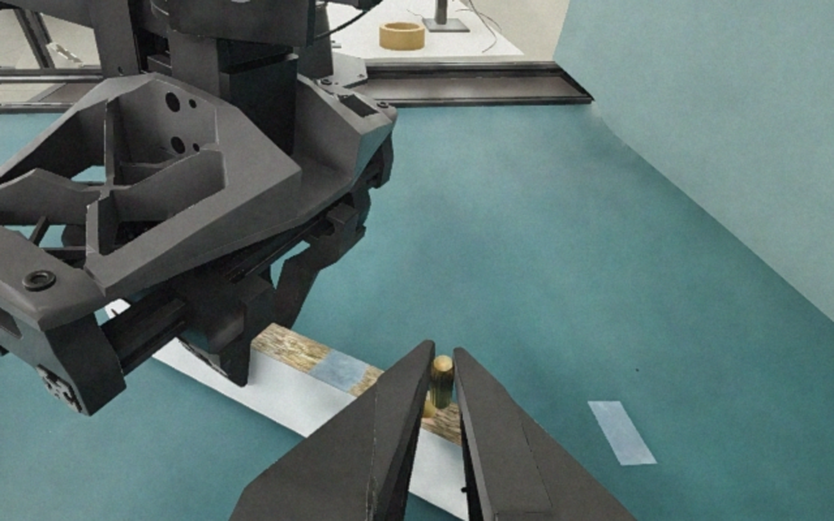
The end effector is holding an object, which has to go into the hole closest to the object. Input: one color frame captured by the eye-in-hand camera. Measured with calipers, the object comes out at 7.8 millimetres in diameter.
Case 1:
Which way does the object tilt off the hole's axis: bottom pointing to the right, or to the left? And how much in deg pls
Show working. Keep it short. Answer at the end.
Bottom at x=440, y=401
20 mm back along its center line: x=442, y=370
If it were straight, that would be at x=444, y=365
The difference has a component of 1.3 px to the left
At about 3.04 px/mm, that's 1.3 / 3.04 = 0.4 mm
Its upper end leans asin(0.4 / 20) = 1° that way, so its bottom points to the right
=> 1° right
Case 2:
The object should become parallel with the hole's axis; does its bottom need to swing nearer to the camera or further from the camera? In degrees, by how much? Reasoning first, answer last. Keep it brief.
If it were straight, the object would be seen about 35° from end-on
It's seen about 29° from end-on
Its upper end leans 35 - 29 = 6° nearer to the camera, so its bottom points further from the camera
=> 6° nearer
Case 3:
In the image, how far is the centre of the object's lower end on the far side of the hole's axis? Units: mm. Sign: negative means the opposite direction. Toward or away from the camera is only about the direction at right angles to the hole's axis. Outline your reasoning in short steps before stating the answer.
Bottom at x=440, y=401, hole at x=425, y=409
Gap along the axis ≈ 8.7 mm
Pushed straight in, it lands at x=439, y=415
Its miss has a component of 5.3 px nearer to the camera
Scale that way ≈ 2.35 px/mm
Offset = 5.3 / 2.35 = 2.3 mm
=> -2.3
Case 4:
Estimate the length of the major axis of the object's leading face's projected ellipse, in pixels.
20
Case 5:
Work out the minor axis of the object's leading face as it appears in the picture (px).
18
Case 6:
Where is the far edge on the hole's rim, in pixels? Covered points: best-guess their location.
x=426, y=400
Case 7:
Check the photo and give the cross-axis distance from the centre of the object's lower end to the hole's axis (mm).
5.7
